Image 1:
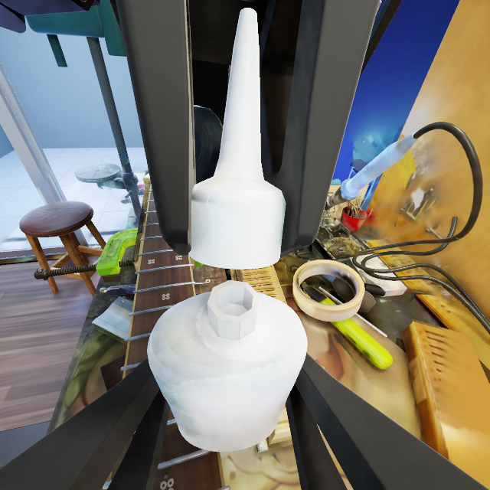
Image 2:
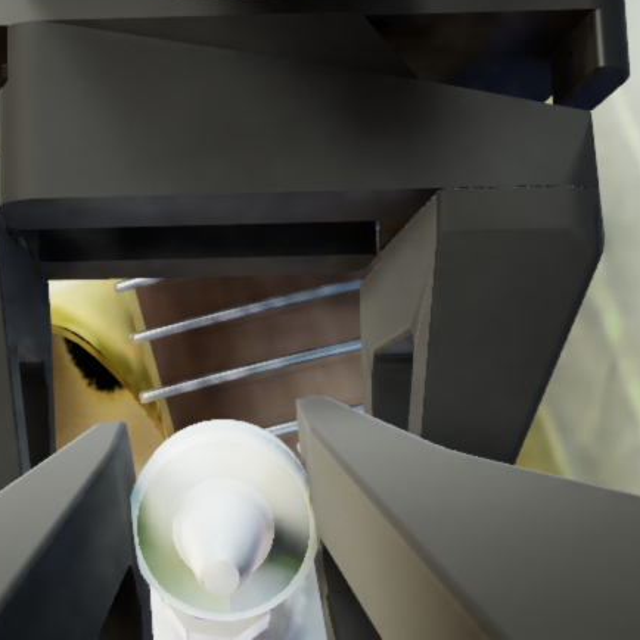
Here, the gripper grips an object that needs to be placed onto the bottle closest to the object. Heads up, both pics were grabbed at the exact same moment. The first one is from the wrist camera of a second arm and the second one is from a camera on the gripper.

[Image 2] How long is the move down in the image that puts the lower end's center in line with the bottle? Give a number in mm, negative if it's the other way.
2.4

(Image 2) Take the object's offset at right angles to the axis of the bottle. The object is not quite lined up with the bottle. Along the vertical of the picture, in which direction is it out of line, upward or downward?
Upward

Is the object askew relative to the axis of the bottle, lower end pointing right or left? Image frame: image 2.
right

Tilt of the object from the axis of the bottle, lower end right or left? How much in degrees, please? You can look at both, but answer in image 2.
2° right

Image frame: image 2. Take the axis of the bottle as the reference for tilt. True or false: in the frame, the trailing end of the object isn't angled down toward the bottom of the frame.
False

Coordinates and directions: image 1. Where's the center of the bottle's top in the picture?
[234, 299]

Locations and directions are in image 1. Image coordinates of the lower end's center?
[234, 252]

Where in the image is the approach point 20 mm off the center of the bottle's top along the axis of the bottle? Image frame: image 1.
[236, 230]

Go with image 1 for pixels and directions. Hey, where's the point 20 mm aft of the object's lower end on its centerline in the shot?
[241, 132]

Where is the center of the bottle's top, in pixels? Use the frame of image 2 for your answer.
[219, 577]

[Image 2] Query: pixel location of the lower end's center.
[223, 508]

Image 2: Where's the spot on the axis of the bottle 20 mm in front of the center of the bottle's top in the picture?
[221, 525]

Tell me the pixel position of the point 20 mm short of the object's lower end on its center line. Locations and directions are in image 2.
[222, 542]

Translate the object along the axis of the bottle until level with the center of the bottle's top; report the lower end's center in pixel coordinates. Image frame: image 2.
[221, 554]

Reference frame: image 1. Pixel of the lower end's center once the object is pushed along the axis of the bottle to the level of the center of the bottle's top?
[232, 307]
